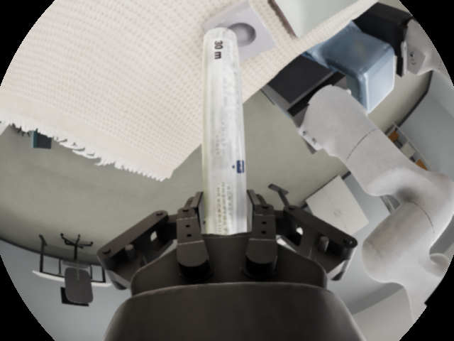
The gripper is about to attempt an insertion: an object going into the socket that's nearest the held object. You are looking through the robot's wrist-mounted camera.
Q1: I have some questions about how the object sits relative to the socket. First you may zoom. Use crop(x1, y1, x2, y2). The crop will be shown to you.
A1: crop(100, 0, 280, 180)
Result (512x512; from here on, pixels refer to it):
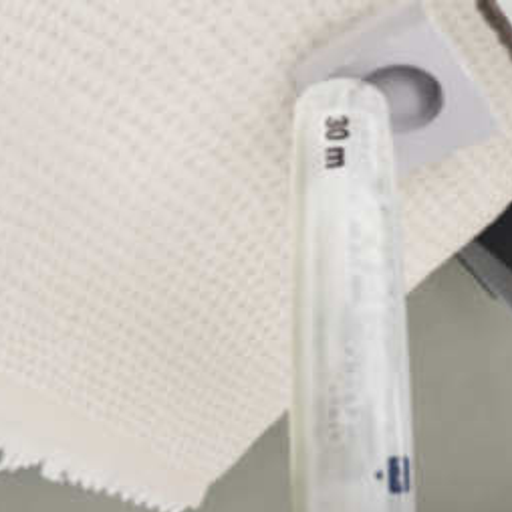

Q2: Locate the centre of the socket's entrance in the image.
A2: [398, 100]

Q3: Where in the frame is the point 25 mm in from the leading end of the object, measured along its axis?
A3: [342, 151]

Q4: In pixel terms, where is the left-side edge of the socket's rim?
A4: [353, 105]

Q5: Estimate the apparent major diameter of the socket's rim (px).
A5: 91

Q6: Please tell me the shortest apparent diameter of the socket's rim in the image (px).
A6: 69

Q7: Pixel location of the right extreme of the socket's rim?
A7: [443, 98]

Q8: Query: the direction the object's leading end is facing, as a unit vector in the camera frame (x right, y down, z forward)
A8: [-0.03, -1.00, -0.02]

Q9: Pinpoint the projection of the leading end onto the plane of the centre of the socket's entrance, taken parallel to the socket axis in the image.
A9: [340, 95]

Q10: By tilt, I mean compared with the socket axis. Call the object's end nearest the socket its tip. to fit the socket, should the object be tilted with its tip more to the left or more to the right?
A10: left

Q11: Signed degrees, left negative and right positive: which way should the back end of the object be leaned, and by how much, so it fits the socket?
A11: +2°

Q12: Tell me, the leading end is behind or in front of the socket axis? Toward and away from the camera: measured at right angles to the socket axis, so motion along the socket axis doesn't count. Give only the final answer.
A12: in front

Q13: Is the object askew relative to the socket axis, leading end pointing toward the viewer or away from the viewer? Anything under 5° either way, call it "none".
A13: toward

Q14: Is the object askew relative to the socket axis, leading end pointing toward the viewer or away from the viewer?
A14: toward
